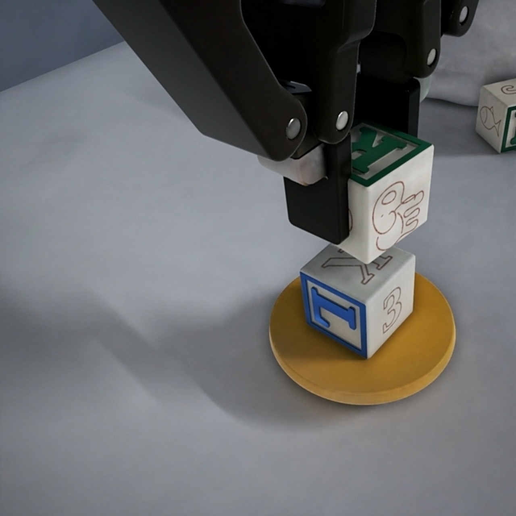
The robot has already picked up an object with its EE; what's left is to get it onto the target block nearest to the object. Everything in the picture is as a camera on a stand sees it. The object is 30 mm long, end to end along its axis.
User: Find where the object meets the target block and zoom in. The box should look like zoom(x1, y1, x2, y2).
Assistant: zoom(250, 110, 500, 360)
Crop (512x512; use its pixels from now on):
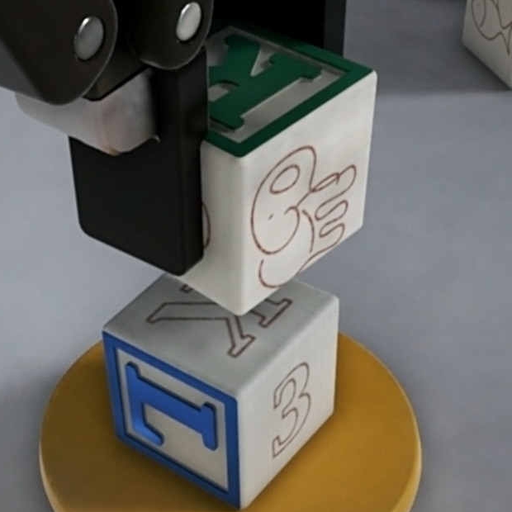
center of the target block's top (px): (218, 310)
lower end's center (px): (233, 233)
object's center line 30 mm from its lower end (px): (233, 79)
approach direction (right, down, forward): [0.15, 0.74, 0.65]
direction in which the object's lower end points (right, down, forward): [0.13, 0.73, 0.67]

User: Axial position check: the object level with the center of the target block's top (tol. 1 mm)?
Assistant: no
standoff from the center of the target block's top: 0.0145 m
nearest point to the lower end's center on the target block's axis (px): (216, 247)
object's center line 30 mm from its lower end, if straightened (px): (229, 78)
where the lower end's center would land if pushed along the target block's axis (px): (235, 297)

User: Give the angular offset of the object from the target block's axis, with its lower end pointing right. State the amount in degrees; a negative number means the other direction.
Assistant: -1

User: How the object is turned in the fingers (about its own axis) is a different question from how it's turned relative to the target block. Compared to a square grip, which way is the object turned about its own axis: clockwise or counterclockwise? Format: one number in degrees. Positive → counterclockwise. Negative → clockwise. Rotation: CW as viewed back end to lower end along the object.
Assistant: -7

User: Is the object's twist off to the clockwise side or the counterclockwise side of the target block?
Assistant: clockwise

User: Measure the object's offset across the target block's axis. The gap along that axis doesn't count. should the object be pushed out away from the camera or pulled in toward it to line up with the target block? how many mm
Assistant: pulled in toward the camera, 3.3 mm

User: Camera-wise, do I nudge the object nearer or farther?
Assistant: nearer

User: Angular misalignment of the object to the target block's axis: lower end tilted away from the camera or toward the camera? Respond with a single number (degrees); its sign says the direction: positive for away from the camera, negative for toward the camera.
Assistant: 1
